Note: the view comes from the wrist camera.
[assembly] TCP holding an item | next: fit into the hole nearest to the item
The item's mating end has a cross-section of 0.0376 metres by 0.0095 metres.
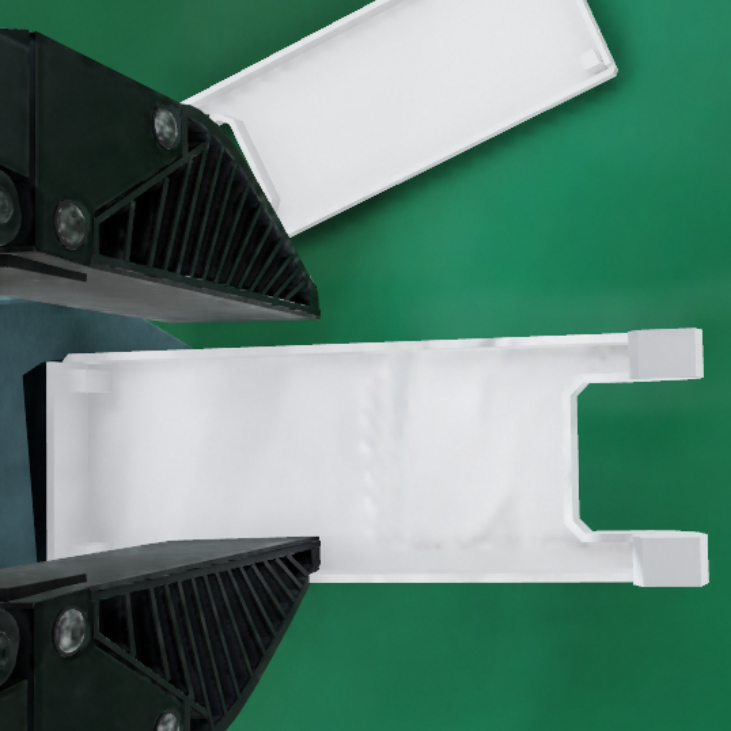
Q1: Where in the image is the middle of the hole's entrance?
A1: (55, 483)

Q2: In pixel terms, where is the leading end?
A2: (66, 468)

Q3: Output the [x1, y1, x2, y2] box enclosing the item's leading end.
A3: [45, 355, 86, 583]

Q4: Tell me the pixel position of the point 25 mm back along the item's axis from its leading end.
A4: (205, 465)

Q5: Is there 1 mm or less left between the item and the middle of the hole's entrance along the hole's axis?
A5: Yes

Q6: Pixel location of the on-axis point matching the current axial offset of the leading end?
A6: (59, 483)

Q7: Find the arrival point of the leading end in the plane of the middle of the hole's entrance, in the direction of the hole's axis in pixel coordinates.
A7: (62, 468)

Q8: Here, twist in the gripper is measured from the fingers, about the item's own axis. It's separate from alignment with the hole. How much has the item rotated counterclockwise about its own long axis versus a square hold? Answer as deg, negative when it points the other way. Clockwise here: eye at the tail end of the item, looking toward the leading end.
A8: 0.5

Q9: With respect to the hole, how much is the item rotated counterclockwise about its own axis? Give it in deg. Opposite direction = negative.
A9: -8.2

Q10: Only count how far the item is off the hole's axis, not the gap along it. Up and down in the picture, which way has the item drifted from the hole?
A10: Up

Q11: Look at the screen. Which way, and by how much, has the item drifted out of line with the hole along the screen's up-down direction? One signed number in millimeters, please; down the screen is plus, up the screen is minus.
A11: -2.5 mm

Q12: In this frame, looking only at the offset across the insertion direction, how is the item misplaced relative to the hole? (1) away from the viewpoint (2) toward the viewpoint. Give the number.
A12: 1

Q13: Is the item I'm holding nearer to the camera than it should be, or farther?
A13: It's farther than it should be.

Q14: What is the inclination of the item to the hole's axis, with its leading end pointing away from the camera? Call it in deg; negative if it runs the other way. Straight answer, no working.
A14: 3.4

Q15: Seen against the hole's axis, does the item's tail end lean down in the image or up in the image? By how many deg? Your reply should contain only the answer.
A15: 1.0 degrees up
